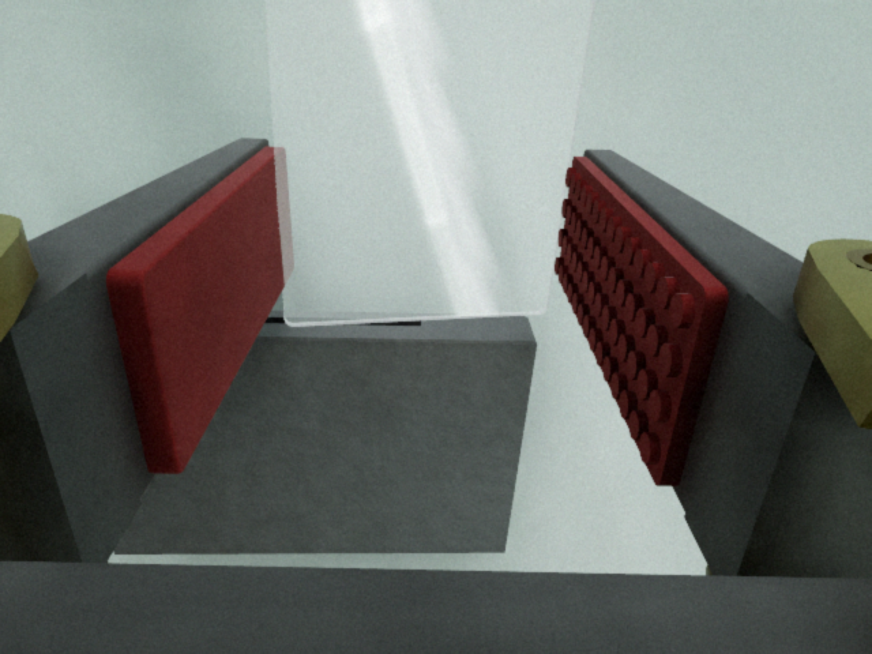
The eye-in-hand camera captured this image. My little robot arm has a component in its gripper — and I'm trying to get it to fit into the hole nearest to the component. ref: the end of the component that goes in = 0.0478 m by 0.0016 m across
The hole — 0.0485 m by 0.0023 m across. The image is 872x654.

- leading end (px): (421, 318)
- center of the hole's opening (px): (289, 320)
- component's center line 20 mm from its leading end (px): (427, 209)
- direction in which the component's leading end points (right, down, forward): [-0.06, 0.89, 0.45]
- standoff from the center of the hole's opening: 2.9 mm
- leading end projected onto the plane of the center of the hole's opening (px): (420, 332)
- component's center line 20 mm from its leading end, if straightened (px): (426, 212)

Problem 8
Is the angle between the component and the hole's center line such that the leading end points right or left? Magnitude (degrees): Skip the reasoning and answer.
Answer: 1° left

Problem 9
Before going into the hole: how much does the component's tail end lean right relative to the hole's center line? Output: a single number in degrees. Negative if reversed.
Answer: 1

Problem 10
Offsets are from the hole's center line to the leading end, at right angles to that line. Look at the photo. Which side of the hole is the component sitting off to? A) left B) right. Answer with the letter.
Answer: B

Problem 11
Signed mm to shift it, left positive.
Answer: 23.8 mm

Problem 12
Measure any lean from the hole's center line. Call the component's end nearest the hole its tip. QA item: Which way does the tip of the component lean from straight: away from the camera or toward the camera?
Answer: The tip leans 3° toward the camera.

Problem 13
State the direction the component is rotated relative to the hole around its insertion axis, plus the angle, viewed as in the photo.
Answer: counterclockwise, 10°

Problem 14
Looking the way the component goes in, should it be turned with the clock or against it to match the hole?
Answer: With it

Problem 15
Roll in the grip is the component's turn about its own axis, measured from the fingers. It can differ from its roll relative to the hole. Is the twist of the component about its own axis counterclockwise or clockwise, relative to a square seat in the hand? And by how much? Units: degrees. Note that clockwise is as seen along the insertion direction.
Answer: 13° counterclockwise

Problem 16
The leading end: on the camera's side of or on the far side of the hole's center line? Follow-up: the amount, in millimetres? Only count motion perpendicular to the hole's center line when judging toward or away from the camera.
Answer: 5.2 mm to the camera's side
